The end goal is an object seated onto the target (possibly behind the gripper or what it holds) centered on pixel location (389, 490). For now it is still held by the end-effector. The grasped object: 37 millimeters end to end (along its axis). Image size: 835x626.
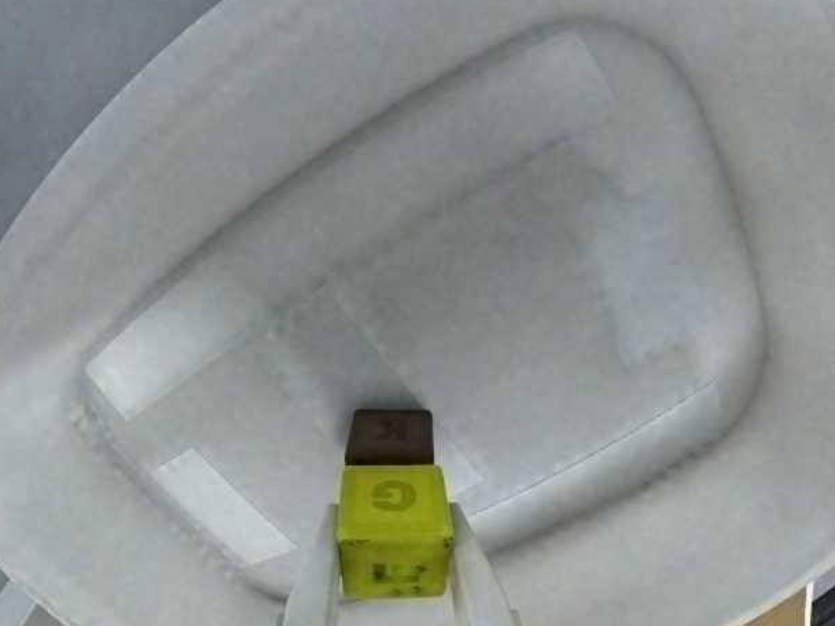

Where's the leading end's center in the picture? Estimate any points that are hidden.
x=392, y=498

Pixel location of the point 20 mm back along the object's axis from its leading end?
x=393, y=535

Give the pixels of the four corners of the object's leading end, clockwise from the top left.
x=343, y=463, x=441, y=461, x=435, y=527, x=348, y=528

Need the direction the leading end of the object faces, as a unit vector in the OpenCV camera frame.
[-0.04, -0.39, 0.92]

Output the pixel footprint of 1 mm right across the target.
2.4

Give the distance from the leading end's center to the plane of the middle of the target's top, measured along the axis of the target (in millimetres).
12.6

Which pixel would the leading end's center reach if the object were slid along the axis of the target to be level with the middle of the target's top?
x=393, y=476

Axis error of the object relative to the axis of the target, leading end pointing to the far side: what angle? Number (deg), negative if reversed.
1

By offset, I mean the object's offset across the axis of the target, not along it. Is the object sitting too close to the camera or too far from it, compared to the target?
Too close

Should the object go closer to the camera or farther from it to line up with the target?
Farther

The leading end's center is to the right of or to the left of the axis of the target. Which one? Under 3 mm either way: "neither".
neither

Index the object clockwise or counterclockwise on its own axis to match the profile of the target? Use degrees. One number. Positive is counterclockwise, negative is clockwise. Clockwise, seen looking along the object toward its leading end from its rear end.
1
